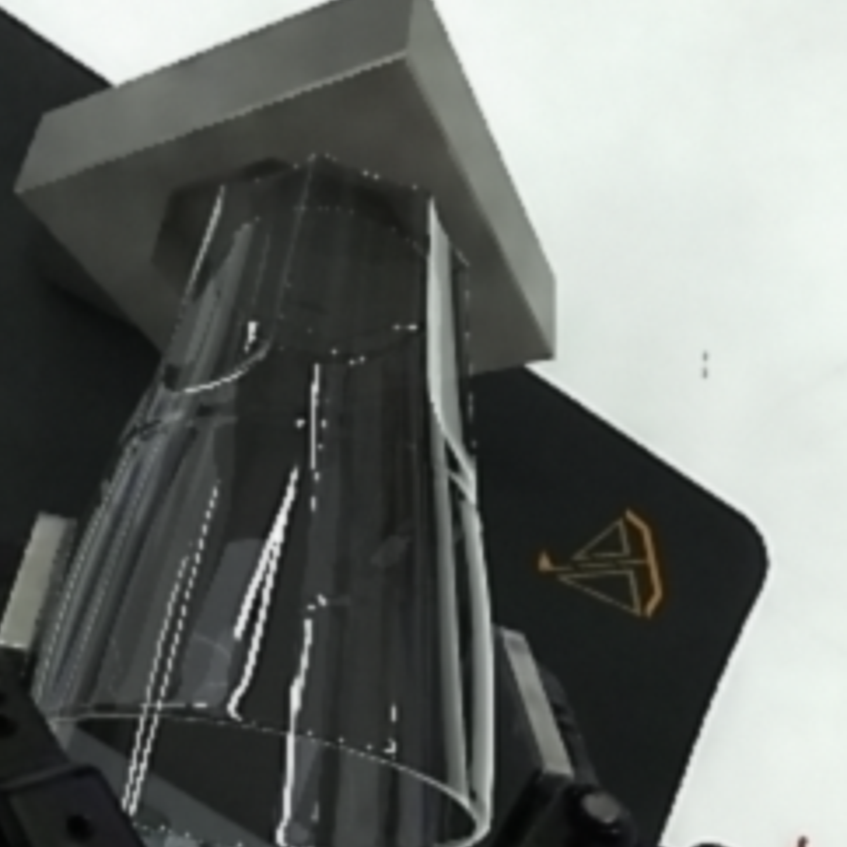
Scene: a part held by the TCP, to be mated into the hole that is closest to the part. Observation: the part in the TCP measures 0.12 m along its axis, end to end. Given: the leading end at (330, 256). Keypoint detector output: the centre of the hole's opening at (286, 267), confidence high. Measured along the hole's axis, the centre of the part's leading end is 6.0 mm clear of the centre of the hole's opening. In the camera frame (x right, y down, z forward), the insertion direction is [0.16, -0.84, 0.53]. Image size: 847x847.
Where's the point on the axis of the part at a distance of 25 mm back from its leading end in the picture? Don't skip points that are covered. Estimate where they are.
(315, 343)
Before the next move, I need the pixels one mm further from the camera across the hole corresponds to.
2.9
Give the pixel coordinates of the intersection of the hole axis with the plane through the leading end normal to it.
(282, 286)
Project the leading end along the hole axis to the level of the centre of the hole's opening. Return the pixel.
(333, 236)
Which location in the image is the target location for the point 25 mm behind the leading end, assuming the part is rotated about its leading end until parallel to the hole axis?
(315, 344)
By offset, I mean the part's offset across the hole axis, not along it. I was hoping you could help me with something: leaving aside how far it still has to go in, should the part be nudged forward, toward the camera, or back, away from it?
back
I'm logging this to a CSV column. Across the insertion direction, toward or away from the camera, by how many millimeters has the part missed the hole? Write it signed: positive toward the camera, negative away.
13
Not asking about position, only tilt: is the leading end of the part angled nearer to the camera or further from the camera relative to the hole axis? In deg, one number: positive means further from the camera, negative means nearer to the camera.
0
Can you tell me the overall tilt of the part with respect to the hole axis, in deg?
0 degrees
